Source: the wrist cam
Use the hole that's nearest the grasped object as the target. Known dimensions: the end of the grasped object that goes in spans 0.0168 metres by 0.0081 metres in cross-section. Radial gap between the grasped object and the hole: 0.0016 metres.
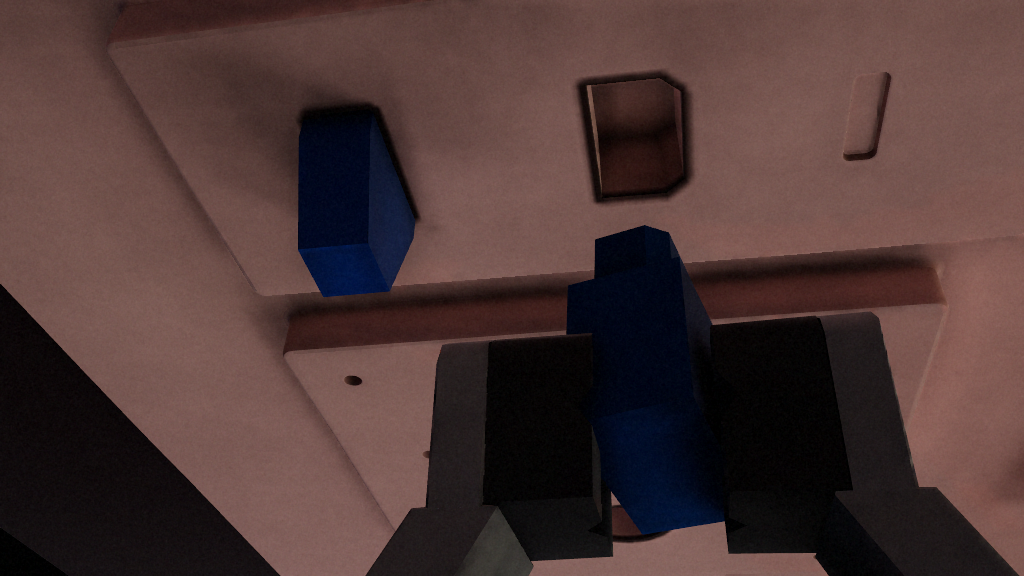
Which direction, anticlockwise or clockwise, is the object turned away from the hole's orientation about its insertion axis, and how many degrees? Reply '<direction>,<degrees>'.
anticlockwise,15.6
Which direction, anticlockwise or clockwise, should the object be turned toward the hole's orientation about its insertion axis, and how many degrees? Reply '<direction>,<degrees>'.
clockwise,15.6
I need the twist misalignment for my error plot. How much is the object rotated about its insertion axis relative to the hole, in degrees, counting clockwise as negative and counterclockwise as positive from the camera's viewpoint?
15.6°
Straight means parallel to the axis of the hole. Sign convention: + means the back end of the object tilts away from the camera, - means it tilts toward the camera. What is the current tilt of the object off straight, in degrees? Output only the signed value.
-5.3
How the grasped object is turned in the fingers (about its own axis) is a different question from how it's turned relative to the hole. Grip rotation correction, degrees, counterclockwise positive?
-14.8°
